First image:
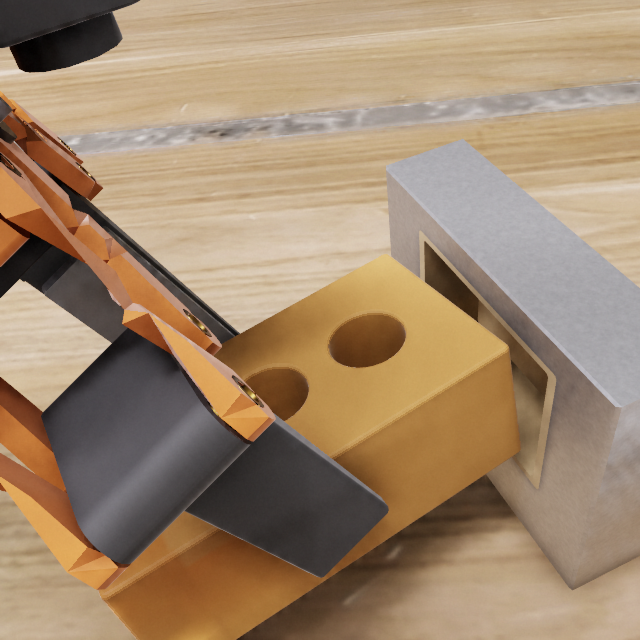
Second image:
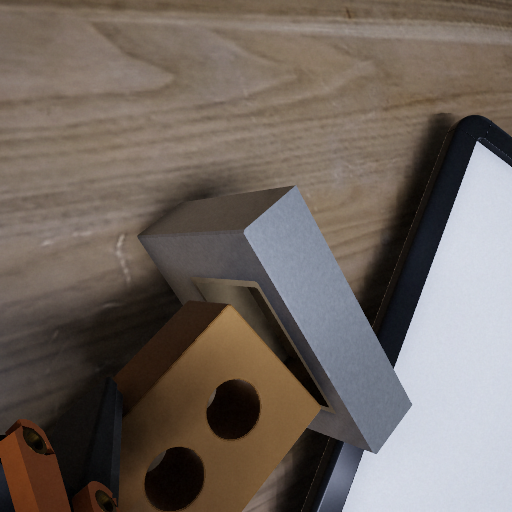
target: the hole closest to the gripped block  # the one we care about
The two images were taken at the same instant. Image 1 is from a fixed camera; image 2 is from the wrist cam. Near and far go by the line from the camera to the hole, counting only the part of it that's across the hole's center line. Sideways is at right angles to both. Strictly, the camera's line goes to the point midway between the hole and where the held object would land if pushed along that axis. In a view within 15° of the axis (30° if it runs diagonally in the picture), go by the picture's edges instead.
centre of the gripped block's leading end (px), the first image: (452, 346)
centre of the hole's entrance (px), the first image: (477, 356)
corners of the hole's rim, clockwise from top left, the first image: (424, 239), (548, 375), (532, 479), (426, 343)
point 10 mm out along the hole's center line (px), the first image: (444, 370)
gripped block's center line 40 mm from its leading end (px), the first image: (325, 423)
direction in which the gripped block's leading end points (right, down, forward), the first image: [0.85, -0.48, 0.23]
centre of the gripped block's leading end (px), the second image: (253, 350)
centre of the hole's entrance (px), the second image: (260, 343)
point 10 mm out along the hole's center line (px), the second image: (242, 361)
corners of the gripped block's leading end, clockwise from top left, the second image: (189, 298), (230, 302), (323, 407), (271, 389)
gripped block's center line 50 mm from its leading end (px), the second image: (157, 460)
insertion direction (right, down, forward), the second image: [0.65, -0.59, 0.47]
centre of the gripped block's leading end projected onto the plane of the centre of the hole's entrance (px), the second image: (264, 339)
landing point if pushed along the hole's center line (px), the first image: (472, 338)
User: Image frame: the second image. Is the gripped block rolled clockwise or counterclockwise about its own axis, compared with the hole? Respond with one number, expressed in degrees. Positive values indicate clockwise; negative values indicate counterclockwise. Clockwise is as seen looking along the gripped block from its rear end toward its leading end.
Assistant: -7
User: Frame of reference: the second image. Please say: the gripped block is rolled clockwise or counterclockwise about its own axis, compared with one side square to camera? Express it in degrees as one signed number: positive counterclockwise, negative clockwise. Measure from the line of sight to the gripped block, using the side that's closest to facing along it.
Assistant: -25
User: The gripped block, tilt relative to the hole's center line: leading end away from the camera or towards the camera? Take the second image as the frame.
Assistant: towards
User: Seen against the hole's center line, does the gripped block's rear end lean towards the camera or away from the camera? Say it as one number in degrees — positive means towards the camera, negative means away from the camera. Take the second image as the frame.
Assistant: -7
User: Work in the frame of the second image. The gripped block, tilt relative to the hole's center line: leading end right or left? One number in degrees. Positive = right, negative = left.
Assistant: -3
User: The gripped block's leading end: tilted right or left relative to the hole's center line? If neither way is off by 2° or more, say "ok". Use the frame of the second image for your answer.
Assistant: left
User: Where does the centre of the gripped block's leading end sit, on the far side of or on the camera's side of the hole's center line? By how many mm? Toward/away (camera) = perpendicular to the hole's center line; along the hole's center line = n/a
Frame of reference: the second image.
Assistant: camera's side, 5.3 mm
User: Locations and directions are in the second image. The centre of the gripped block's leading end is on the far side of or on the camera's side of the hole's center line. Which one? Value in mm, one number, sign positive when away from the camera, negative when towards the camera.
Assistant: -5.3
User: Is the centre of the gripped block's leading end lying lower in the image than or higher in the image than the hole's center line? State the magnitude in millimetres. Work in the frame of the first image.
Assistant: higher, 4.8 mm
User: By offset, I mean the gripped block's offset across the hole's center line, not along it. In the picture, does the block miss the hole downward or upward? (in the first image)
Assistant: It misses upward in the picture.
